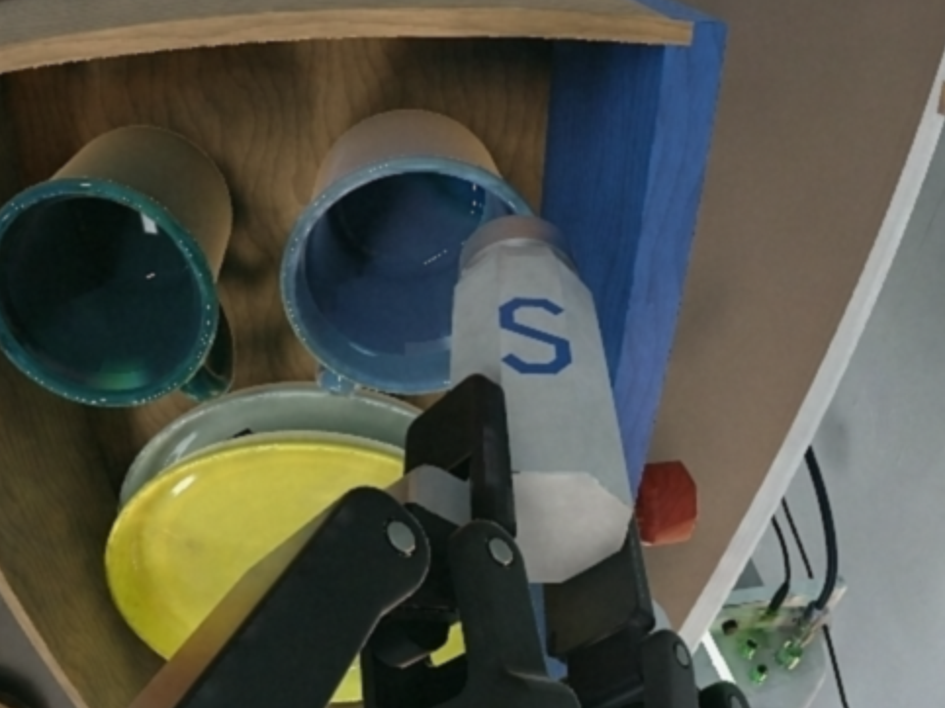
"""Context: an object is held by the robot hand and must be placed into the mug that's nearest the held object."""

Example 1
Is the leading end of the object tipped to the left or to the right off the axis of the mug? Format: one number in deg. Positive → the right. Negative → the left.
8
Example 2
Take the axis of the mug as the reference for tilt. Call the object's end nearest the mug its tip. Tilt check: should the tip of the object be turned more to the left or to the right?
left
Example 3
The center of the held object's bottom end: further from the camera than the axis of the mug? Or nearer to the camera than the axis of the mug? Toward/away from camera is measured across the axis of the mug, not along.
Nearer
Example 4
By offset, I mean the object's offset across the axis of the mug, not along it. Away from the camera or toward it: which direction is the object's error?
Toward the camera.
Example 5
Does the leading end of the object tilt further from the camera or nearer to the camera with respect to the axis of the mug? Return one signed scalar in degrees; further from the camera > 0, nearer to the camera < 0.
-3
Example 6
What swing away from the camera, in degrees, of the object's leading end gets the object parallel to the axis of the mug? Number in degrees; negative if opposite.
3
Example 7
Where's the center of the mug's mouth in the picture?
[417, 287]
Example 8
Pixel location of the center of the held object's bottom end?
[517, 261]
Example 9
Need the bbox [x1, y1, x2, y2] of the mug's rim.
[293, 171, 539, 386]
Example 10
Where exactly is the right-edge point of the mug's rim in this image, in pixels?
[538, 258]
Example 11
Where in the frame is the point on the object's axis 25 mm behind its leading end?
[521, 315]
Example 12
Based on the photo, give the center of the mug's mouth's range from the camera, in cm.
21.2 cm
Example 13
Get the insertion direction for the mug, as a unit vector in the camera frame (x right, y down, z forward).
[-0.14, -0.58, 0.81]
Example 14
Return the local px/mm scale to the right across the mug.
3.6
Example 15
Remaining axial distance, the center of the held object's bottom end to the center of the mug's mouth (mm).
3 mm
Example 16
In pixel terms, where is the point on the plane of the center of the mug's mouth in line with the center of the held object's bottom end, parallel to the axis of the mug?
[515, 257]
